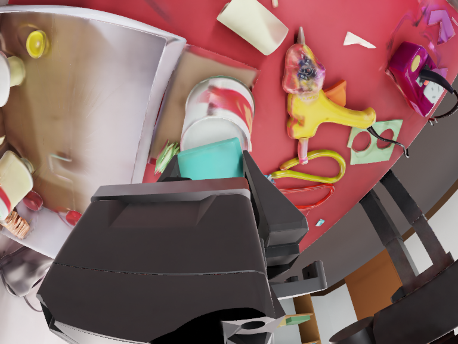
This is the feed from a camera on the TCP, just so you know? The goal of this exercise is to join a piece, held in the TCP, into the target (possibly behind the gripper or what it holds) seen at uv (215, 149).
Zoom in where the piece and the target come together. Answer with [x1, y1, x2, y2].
[170, 50, 330, 210]
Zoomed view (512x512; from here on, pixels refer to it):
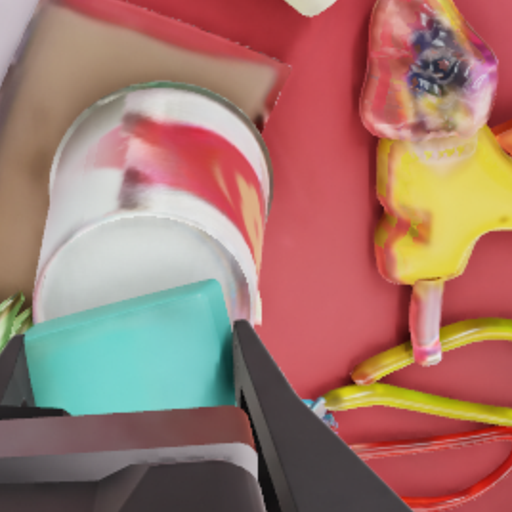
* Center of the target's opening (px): (145, 316)
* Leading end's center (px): (144, 372)
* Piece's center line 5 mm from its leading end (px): (144, 383)
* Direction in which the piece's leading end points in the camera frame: [-0.05, -0.53, 0.85]
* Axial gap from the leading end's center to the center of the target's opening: 2.8 mm
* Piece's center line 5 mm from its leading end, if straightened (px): (144, 385)
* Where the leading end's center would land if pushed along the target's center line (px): (144, 365)
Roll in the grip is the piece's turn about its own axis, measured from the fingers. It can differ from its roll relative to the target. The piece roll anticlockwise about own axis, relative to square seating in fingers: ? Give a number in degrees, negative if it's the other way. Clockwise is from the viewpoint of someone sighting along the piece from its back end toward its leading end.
11
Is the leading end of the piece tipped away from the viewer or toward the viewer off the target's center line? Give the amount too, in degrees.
7 degrees away
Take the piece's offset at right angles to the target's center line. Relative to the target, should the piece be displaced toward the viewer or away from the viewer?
Toward the viewer
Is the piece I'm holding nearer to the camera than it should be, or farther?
It's farther than it should be.
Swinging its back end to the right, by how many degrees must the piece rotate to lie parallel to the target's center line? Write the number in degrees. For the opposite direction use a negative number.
1
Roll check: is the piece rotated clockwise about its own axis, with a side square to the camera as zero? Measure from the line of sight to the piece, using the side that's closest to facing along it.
No
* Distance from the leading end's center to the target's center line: 14.5 mm
